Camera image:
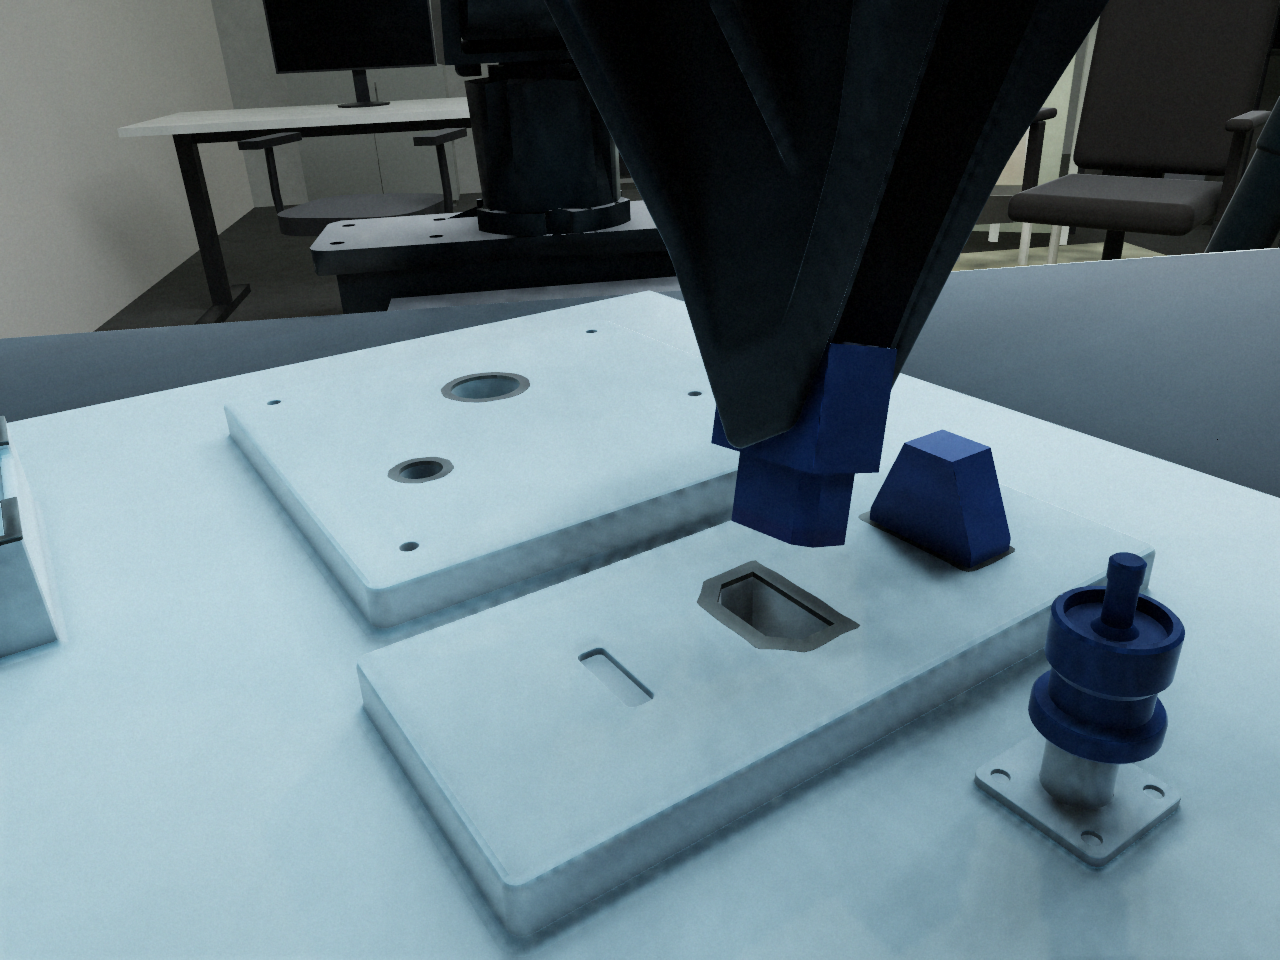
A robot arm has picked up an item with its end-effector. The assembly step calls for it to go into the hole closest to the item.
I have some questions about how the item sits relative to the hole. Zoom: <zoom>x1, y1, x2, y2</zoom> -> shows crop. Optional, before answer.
<zoom>530, 440, 930, 840</zoom>
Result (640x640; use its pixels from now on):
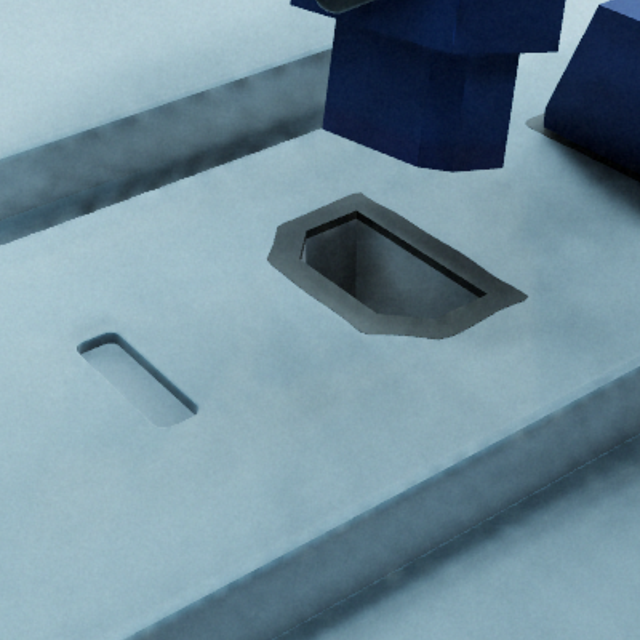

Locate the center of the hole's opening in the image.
(378, 267)

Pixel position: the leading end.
(402, 145)

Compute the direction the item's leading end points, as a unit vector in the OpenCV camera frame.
[-0.11, 0.98, 0.19]

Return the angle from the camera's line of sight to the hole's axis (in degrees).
57

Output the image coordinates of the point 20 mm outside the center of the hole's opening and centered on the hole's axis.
(382, 74)

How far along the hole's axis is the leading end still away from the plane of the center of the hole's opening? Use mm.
14.6 mm

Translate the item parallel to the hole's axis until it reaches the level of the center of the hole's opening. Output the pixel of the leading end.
(398, 287)

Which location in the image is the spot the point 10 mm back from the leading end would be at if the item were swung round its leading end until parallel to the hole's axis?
(405, 41)

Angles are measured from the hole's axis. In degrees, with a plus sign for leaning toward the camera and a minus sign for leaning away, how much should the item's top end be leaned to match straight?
+16°

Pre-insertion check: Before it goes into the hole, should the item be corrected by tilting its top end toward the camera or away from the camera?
Its top end should be tilted 16° toward the camera.

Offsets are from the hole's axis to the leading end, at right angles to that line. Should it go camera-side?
No.

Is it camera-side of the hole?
Yes.

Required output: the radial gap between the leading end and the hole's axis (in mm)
3.6

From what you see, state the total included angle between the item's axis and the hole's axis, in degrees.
17
